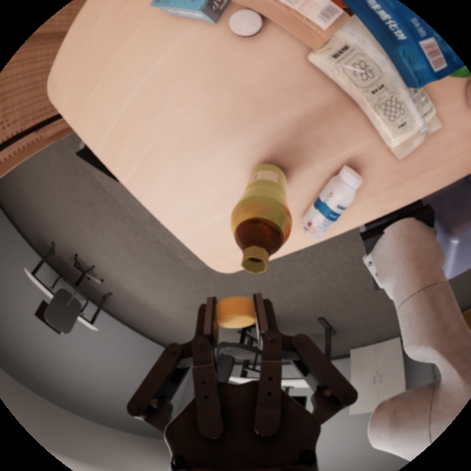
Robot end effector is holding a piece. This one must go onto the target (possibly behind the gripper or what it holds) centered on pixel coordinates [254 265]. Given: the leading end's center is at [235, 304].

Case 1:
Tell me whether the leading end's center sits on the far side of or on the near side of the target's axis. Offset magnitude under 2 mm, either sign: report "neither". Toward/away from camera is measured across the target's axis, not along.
far side
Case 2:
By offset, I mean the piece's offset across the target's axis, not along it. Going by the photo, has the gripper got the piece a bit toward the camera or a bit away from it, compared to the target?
A bit away from the camera, 5 mm.
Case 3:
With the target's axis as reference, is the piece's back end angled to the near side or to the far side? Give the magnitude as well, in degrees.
1.3° to the far side
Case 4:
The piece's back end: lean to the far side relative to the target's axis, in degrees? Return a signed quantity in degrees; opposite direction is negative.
1.3
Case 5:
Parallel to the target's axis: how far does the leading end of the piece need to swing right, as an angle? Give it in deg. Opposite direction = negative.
15.3
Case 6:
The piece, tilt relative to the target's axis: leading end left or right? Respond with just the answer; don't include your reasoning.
left
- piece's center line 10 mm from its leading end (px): [236, 315]
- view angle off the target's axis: 51.0°
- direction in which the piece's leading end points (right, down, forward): [-0.06, -0.70, 0.71]
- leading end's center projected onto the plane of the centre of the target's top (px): [243, 267]
